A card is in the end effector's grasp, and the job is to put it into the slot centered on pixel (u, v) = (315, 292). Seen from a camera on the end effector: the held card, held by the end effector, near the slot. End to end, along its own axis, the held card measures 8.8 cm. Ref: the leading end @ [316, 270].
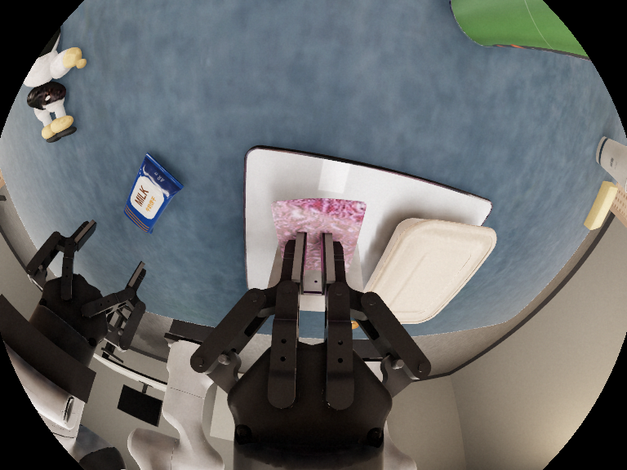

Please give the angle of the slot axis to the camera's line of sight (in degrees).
35°
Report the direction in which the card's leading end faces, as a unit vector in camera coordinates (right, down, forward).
[-0.01, 0.60, 0.80]
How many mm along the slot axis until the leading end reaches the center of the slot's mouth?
21.1 mm
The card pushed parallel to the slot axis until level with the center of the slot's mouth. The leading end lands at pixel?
[315, 284]
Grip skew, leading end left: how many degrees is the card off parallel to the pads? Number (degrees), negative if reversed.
-1
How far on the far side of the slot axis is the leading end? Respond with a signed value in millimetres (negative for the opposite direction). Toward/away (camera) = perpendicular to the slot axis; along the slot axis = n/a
8.8
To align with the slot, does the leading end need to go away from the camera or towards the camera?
towards
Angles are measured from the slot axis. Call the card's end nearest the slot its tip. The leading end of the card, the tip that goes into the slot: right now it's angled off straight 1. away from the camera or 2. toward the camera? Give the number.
1
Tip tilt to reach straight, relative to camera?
13° toward the camera.
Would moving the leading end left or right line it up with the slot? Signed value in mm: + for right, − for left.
-0.4
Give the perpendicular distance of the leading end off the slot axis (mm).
8.9 mm
